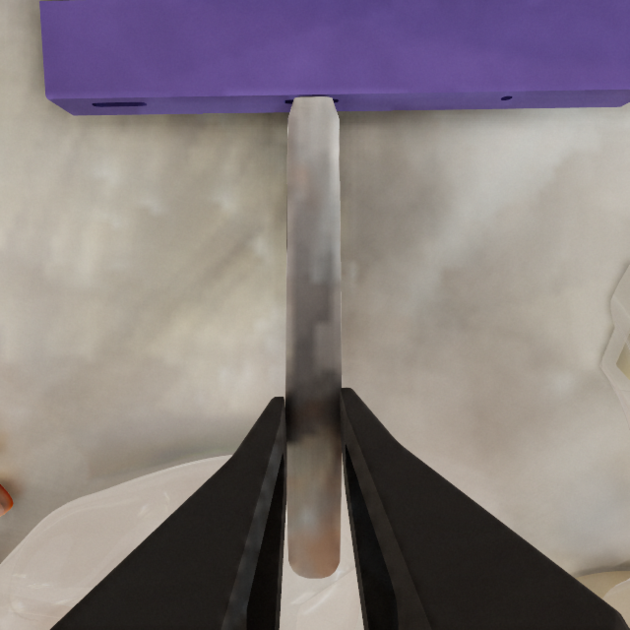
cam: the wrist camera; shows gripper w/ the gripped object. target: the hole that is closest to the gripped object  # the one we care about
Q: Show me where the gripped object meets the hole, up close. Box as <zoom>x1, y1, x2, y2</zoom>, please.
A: <zoom>200, 30, 420, 250</zoom>
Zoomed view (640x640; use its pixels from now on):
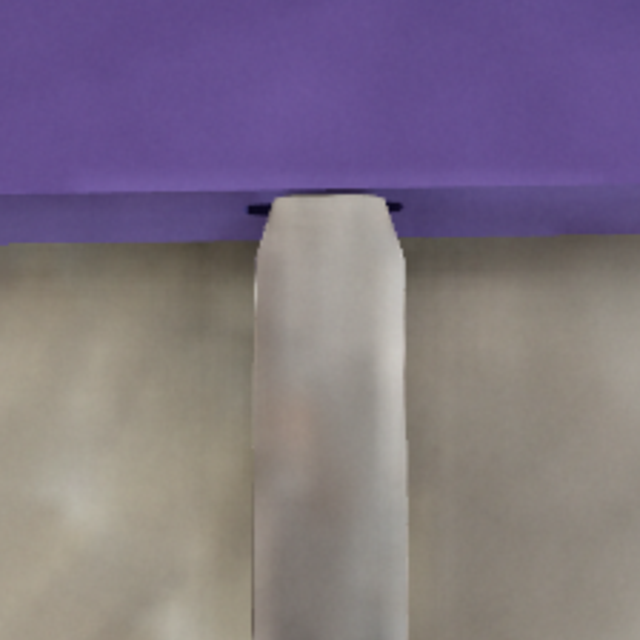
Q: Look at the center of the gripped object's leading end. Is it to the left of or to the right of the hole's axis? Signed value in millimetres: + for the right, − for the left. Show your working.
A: Leading end at [329, 195], hole at [322, 208]
Gap along the axis ≈ 0.6 mm
Pushed straight in, it lands at [329, 187]
Its miss has a component of 6.3 px to the right
Scale that way ≈ 13.51 px/mm
Offset = 6.3 / 13.51 = 0.5 mm
Final answer: +0.5
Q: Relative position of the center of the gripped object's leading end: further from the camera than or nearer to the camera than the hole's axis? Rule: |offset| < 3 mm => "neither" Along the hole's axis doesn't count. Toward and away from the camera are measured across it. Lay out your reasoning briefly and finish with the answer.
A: Leading end at [329, 195], hole at [322, 208]
Gap along the axis ≈ 0.6 mm
Pushed straight in, it lands at [329, 187]
Its miss has a component of 21.3 px nearer to the camera
Scale that way ≈ 5.74 px/mm
Offset = 21.3 / 5.74 = 3.7 mm
Final answer: Nearer
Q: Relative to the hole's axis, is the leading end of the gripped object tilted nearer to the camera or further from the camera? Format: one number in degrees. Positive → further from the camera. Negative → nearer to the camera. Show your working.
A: If it were straight, the gripped object would be seen about 68° from end-on
It's seen about 83° from end-on
Its tail end leans 83 - 68 = 15° further from the camera, so its leading end points nearer to the camera
Final answer: -15
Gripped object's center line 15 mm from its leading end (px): [329, 414]
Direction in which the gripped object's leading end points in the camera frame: [0.00, -0.94, -0.35]
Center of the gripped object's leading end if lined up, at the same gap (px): [322, 216]
